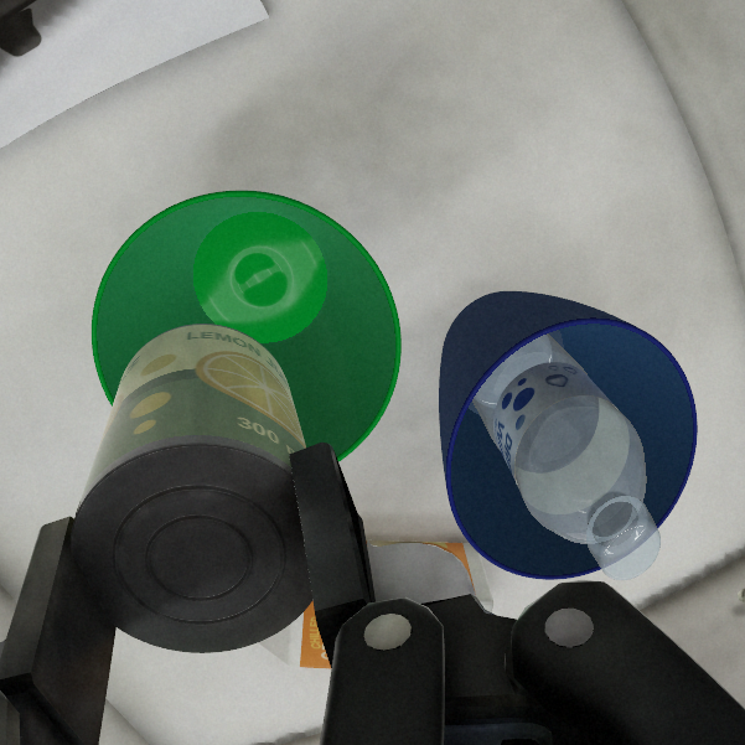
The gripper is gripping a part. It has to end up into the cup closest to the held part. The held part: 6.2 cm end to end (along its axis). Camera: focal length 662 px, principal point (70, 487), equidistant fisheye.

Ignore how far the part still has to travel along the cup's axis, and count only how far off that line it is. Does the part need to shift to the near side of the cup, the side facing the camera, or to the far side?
near

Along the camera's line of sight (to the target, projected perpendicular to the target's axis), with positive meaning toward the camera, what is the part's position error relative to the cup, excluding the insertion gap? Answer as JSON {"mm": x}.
{"mm": -13.9}

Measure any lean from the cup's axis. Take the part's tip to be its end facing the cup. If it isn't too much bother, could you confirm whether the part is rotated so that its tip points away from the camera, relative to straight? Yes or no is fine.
Yes

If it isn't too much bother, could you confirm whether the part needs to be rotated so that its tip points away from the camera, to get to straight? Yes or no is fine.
No

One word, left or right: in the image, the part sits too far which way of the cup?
left

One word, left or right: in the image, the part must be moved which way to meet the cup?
right

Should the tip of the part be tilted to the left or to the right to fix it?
The tip should be tilted to the right.

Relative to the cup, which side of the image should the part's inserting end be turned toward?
Right
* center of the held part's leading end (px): (204, 405)
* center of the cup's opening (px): (243, 350)
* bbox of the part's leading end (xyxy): [118, 322, 289, 479]
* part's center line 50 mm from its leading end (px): (200, 520)
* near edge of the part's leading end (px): (225, 325)
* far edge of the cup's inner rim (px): (206, 476)
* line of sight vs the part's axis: 24 degrees
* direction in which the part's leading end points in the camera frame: [0.19, -0.52, 0.84]
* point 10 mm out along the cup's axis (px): (240, 364)
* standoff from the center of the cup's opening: 7.5 mm
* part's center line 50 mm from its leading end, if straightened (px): (166, 518)
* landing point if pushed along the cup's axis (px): (208, 393)
